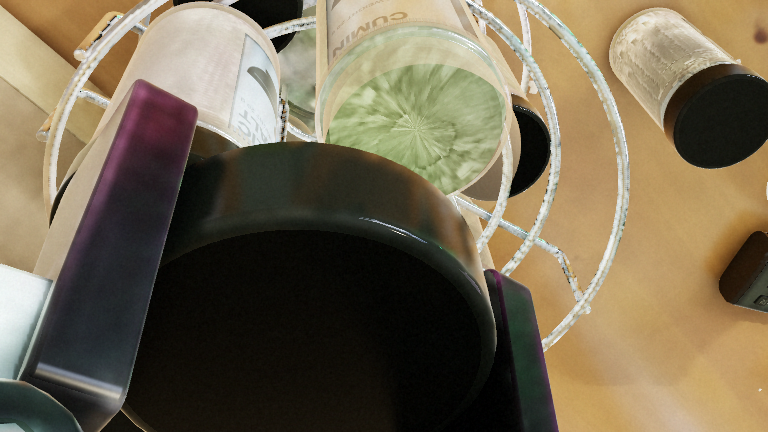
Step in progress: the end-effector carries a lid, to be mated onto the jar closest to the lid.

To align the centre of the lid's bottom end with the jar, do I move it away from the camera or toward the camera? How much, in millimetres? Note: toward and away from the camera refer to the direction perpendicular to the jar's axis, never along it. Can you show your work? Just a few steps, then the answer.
Leading end at [301, 290], jar at [416, 129]
Gap along the axis ≈ 66.9 mm
Pushed straight on, it lands at [308, 77]
Its miss has a component of 64.4 px toward the camera
Scale that way ≈ 4.42 px/mm
Offset = 64.4 / 4.42 = 14.6 mm
=> 14.6 mm away

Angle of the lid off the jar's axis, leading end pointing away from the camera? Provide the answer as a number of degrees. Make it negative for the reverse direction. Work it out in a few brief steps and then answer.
If it were straight, the lid would be seen about 40° from end-on
It's seen about 45° from end-on
Its rear end leans 45 - 40 = 5° away from the camera, so its leading end points toward the camera
=> -5
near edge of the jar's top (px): [410, 46]
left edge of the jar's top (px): [329, 139]
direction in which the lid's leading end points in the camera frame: [-0.07, -0.64, 0.77]
